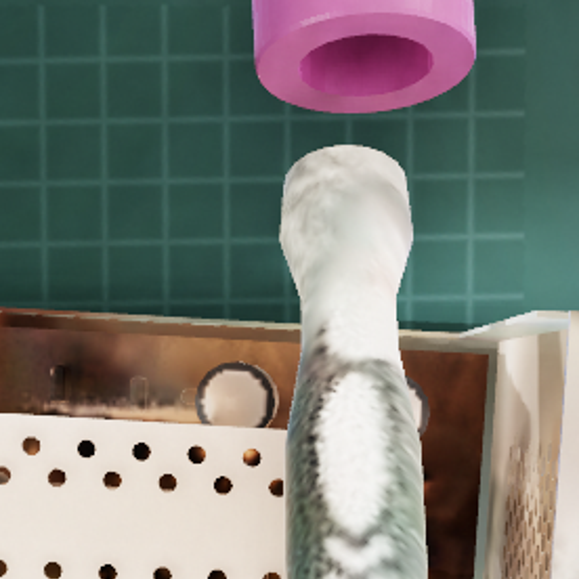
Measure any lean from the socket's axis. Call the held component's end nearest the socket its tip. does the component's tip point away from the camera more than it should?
yes

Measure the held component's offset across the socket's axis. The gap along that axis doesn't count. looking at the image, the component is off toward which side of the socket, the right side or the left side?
the left side
